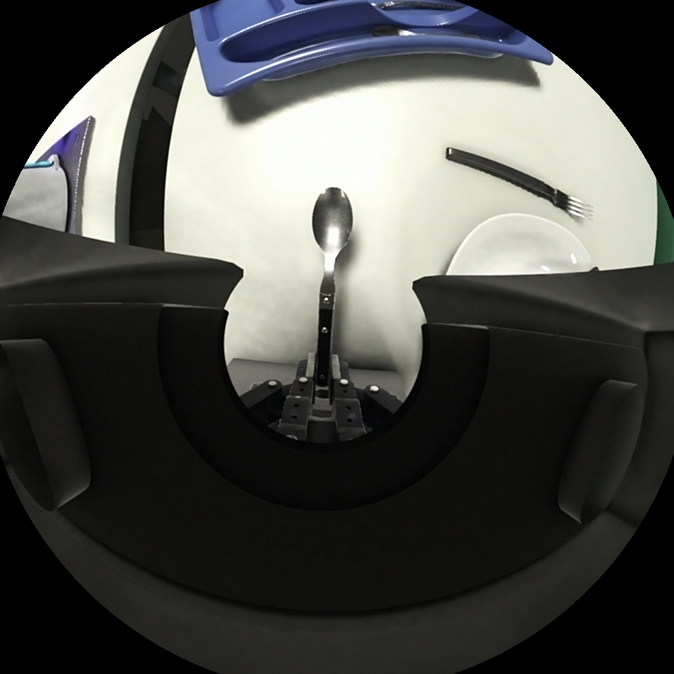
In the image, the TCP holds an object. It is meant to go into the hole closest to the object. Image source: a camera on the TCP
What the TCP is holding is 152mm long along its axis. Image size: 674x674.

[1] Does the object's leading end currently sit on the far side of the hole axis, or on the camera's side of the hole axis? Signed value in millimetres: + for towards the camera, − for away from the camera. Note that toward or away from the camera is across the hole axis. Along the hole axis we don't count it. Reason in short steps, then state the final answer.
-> Leading end at (322, 386), hole at (323, 393)
Gap along the axis ≈ 9.5 mm
Pushed straight in, it lands at (321, 395)
Its miss has a component of 1.6 px towards the camera
Scale that way ≈ 0.7 px/mm
Offset = 1.6 / 0.7 = 2.3 mm
So: 2.3
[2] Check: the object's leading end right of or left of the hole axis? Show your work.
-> Leading end at (322, 386), hole at (323, 393)
Gap along the axis ≈ 9.5 mm
Pushed straight in, it lands at (321, 395)
Its miss has a component of 2.1 px left
Scale that way ≈ 1.17 px/mm
Offset = 2.1 / 1.17 = 1.8 mm
So: Left
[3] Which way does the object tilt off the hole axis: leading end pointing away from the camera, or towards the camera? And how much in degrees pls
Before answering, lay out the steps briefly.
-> If it were straight, the object would be seen about 54° from end-on
It's seen about 54° from end-on
Its rear end leans 54 - 54 = 0°
So: 0 degrees
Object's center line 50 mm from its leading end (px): (325, 330)
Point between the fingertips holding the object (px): (323, 365)
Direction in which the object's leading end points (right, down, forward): [-0.07, 0.91, 0.40]
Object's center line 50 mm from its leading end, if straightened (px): (324, 330)
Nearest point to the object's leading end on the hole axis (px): (324, 385)
